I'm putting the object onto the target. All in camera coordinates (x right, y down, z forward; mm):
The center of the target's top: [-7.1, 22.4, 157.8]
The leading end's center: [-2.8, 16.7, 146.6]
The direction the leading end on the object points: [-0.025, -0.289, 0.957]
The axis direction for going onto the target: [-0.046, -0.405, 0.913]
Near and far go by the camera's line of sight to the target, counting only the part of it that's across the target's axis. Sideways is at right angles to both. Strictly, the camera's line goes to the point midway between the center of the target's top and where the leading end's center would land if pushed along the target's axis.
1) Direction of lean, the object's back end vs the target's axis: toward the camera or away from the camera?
Toward
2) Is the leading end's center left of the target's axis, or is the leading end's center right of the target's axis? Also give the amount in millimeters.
4.1 mm right
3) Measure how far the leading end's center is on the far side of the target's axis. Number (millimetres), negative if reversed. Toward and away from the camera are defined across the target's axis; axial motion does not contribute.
-9.7
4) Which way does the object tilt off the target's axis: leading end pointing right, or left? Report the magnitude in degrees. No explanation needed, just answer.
1° right
